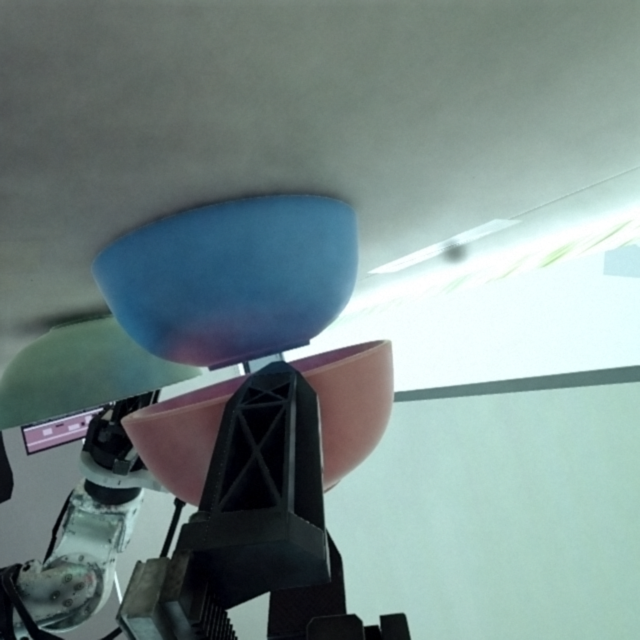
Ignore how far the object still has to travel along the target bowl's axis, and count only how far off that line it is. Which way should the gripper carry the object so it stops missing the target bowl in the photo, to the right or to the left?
It should carry it to the right.
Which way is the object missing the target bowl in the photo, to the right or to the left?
It's missing it to the left.
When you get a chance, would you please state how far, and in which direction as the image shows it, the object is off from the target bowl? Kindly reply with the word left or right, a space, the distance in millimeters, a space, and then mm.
left 1.1 mm
